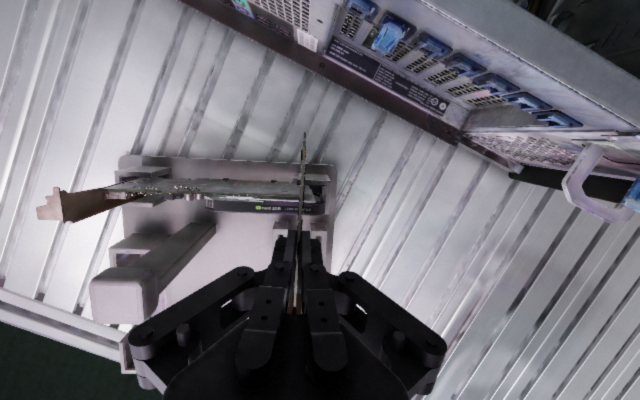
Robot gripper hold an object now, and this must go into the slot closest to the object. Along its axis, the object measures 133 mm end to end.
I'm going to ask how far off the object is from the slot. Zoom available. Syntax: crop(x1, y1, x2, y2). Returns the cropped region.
crop(190, 150, 440, 400)
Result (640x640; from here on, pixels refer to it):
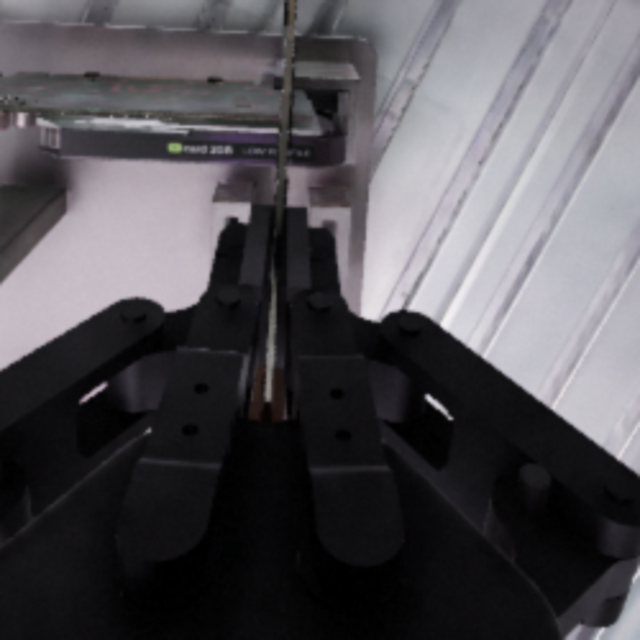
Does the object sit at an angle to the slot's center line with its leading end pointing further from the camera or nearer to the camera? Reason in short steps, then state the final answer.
If it were straight, the object would be seen about 45° from end-on
It's seen about 34° from end-on
Its rear end leans 45 - 34 = 11° nearer to the camera, so its leading end points further from the camera
Answer: further
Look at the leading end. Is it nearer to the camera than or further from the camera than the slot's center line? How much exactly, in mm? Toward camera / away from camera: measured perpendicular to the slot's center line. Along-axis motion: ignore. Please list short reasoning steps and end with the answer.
Leading end at [269, 357], slot at [267, 395]
Gap along the axis ≈ 23.6 mm
Pushed straight in, it lands at [266, 409]
Its miss has a component of 14.2 px nearer to the camera
Scale that way ≈ 2.35 px/mm
Offset = 14.2 / 2.35 = 6.0 mm
Answer: nearer, 6.0 mm
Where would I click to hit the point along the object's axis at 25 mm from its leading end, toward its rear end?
[272, 308]
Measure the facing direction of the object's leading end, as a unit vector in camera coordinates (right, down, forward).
[-0.09, 0.77, 0.63]
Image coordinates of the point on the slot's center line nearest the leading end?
[270, 343]
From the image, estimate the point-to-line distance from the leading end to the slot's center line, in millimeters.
6.0 mm
